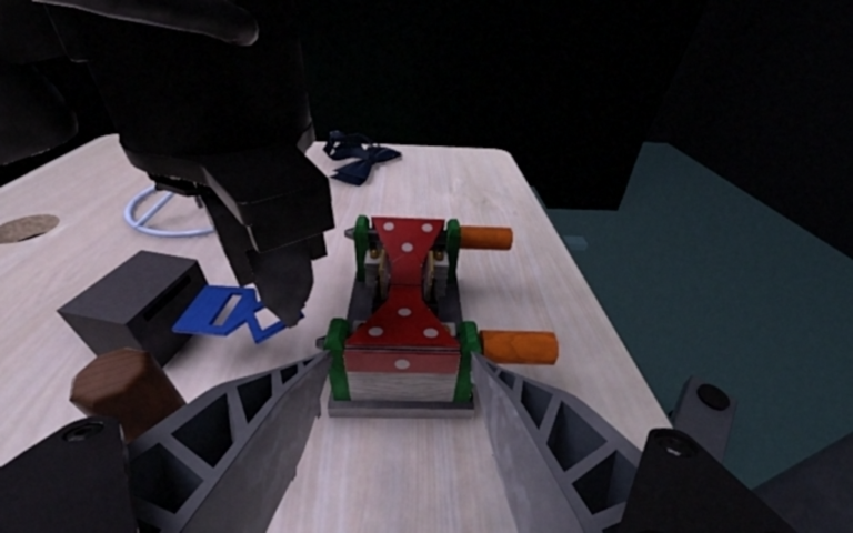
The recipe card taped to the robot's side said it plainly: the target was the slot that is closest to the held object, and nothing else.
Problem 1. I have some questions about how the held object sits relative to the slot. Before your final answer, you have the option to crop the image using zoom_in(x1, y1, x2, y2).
zoom_in(130, 190, 450, 510)
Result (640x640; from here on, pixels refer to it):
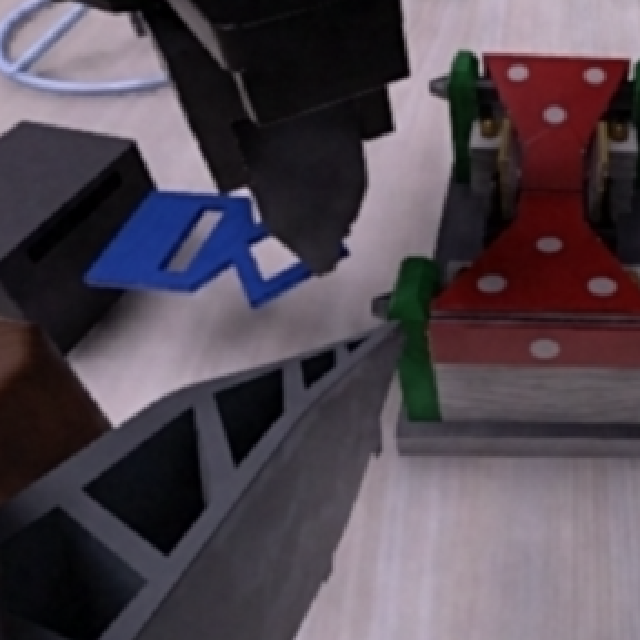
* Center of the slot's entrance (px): (78, 214)
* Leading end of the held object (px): (122, 234)
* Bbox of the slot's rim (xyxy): [25, 168, 123, 265]
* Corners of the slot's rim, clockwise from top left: (25, 250), (116, 168), (123, 183), (35, 265)
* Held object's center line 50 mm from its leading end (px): (268, 246)
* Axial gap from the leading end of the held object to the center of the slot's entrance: 18.6 mm
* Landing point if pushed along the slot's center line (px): (66, 224)
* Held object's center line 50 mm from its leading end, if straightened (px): (276, 263)
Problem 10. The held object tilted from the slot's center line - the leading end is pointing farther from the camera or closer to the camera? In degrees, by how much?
Farther, 7 degrees
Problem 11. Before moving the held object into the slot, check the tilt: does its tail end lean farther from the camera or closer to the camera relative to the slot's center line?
Closer
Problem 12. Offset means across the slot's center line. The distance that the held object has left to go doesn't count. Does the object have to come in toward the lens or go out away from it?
out
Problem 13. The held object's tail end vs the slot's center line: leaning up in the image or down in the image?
Up
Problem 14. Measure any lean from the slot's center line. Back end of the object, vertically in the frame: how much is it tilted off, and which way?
5°, up
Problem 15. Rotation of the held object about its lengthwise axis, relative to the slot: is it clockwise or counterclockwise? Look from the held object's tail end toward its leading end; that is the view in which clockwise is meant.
Counterclockwise
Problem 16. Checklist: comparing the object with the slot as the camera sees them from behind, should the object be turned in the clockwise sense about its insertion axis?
Yes
